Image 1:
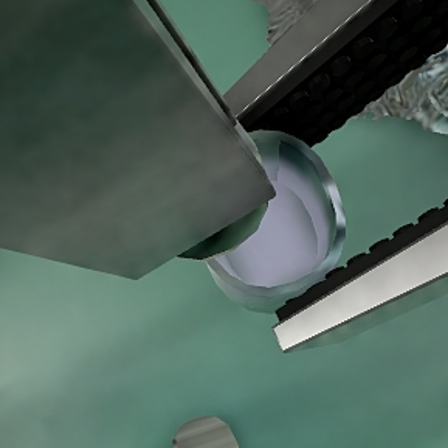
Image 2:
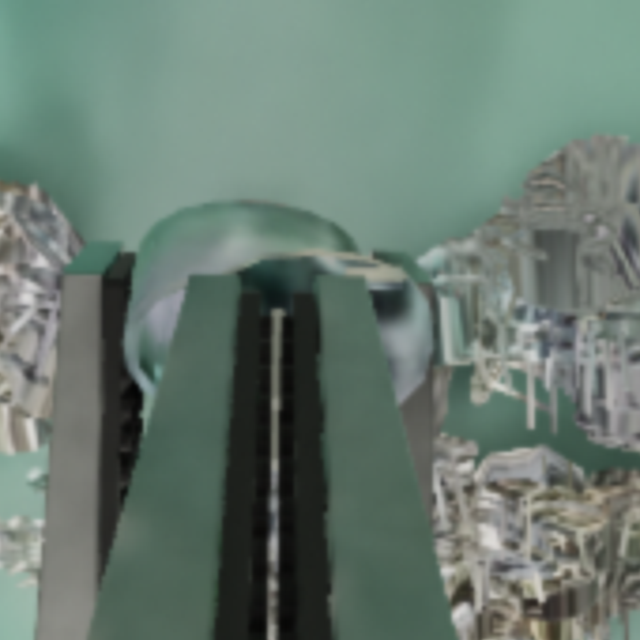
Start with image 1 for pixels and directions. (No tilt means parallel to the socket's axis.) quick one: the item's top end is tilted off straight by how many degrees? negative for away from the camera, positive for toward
+5°
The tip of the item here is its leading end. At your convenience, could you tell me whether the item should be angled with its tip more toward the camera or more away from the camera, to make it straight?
Toward
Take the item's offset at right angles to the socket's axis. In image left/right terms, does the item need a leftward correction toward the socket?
No
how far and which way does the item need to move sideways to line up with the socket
9.2 mm right
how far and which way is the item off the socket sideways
9.2 mm left
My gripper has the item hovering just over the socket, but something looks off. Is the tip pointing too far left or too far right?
Too far right.
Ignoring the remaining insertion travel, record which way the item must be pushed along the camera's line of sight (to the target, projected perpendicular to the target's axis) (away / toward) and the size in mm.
Toward, 4.6 mm
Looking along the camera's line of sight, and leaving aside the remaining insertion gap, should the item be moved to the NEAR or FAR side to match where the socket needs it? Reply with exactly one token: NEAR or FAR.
NEAR
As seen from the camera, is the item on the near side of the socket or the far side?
far
